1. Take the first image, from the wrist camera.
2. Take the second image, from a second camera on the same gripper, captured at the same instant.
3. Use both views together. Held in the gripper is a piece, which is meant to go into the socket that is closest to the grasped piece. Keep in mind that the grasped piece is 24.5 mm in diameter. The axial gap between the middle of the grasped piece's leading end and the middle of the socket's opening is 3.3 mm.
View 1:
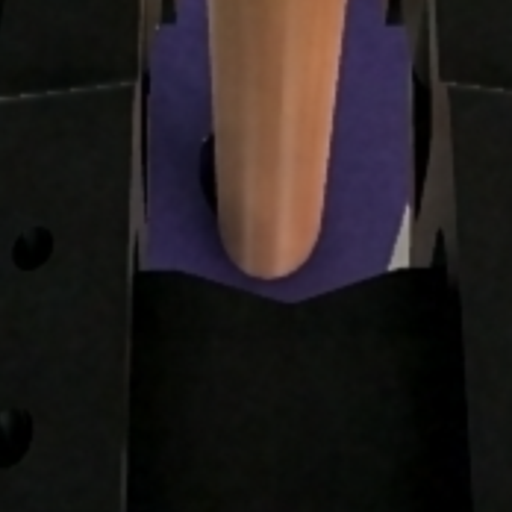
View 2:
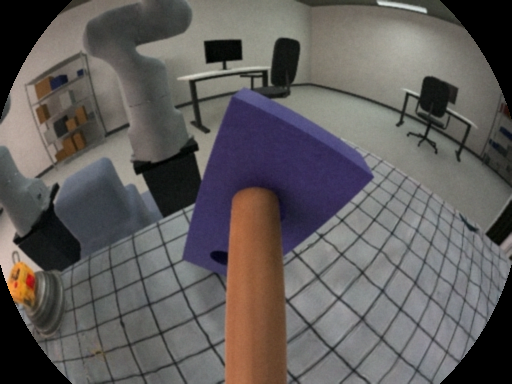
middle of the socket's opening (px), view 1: (256, 163)
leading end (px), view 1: (269, 217)
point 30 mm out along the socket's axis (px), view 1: (275, 135)
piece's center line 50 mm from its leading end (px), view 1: (273, 117)
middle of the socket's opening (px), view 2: (262, 211)
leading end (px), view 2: (255, 200)
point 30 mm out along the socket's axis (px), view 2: (254, 256)
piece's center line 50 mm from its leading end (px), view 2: (255, 299)
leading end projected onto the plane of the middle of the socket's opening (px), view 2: (256, 196)
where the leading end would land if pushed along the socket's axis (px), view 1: (267, 219)
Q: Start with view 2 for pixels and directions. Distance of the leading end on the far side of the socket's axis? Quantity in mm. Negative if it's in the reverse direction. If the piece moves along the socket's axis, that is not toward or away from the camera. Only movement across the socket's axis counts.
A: -10.7
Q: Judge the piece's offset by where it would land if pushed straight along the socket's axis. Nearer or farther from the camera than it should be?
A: nearer
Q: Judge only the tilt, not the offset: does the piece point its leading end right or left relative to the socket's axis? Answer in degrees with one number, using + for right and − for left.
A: -10
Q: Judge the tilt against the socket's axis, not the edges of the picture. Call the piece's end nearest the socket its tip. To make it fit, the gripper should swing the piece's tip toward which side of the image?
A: Right
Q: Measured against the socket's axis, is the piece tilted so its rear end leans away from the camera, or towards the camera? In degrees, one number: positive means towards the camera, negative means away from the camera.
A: -11
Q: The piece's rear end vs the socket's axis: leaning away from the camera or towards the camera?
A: away
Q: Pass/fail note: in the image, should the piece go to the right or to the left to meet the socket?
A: To the right
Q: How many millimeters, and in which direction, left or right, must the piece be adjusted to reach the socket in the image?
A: 4.9 mm, right
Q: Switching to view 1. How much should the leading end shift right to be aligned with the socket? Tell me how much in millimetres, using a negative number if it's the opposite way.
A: -3.4
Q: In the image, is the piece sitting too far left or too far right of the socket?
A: Right
